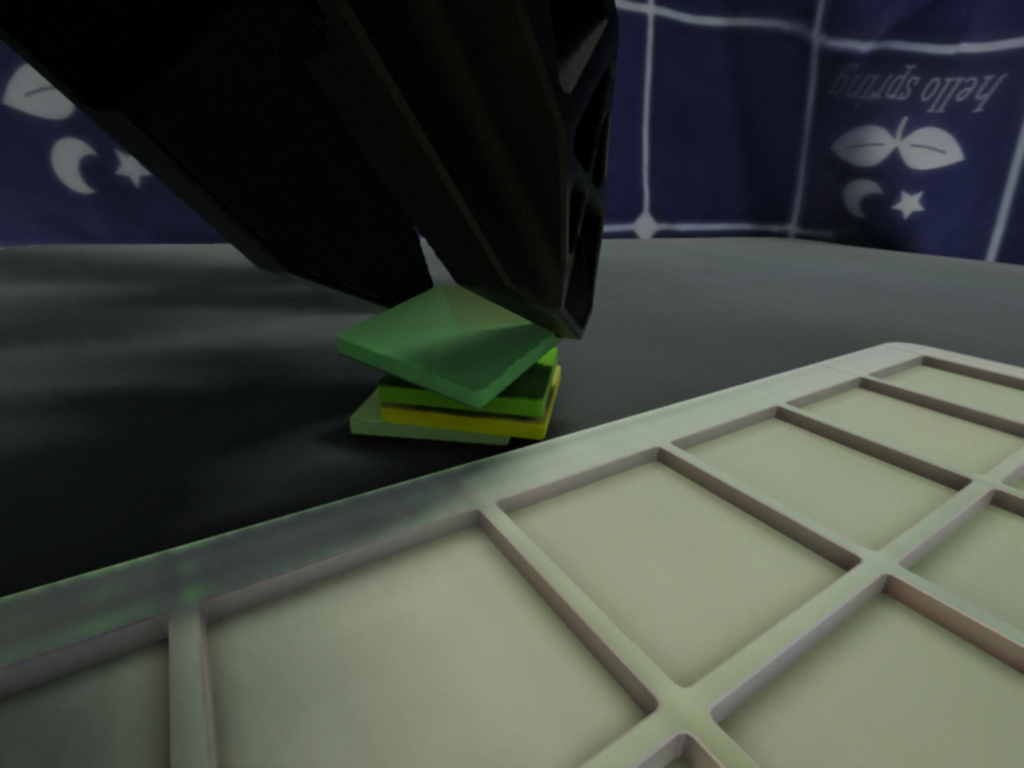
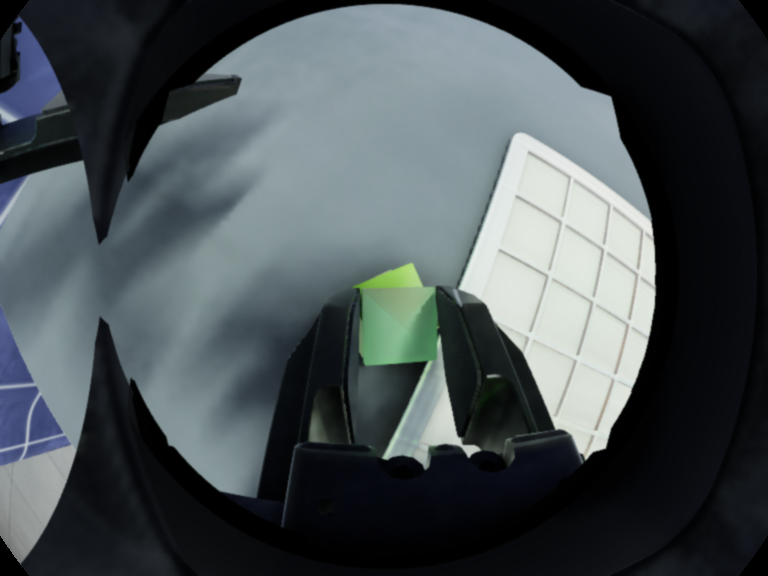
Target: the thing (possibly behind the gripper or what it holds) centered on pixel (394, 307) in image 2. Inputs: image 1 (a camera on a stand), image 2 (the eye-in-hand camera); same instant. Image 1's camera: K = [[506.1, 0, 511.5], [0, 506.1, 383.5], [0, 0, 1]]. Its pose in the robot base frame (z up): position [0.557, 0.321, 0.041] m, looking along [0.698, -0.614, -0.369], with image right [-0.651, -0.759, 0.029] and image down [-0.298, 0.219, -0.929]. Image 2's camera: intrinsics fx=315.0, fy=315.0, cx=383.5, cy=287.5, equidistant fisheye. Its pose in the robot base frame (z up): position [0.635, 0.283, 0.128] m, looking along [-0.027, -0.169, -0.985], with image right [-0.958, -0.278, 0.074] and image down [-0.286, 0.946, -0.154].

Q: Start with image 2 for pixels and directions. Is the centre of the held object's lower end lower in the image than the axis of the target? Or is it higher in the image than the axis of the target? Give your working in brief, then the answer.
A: Leading end at [399, 324], target at [394, 307]
Gap along the axis ≈ 5.2 mm
Pushed straight on, it lands at [397, 325]
Its miss has a component of 18.2 px toward the bottom of the picture
Scale that way ≈ 2.67 px/mm
Offset = 18.2 / 2.67 = 6.8 mm
Final answer: lower
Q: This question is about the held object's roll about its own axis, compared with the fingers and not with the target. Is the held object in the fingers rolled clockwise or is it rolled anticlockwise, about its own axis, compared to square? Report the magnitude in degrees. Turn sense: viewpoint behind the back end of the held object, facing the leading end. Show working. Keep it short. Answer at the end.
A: Across its leading end, its midline runs from [398, 287] to [399, 361]
Square in the fingers, that would run from [399, 287] to [398, 361]
So it's rolled about 2° anticlockwise
Final answer: 2° anticlockwise
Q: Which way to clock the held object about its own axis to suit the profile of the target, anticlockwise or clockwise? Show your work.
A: Across its leading end, its midline runs from [398, 287] to [399, 361]
Matched to the target, that would run from [385, 290] to [412, 357]
So it's rolled about 21° clockwise
Final answer: anticlockwise
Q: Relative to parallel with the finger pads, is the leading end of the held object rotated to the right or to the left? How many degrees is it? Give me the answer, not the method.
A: 10° left
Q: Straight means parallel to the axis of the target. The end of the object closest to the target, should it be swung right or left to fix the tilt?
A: It should be swung right.
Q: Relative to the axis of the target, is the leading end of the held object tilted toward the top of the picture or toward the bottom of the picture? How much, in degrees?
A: 9° up
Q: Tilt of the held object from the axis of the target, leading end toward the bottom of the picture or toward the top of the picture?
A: up
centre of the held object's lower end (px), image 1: [457, 344]
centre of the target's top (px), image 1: [477, 362]
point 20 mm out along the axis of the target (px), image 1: [478, 247]
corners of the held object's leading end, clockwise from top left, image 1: [336, 353], [442, 298], [567, 336], [479, 412]
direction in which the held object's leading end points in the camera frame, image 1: [-0.05, 0.84, 0.54]
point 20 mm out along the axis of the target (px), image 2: [401, 301]
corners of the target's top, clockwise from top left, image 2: [347, 288], [412, 261], [440, 325], [375, 354]
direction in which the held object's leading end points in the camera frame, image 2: [-0.20, 0.00, 0.98]
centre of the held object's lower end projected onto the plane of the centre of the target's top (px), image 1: [457, 374]
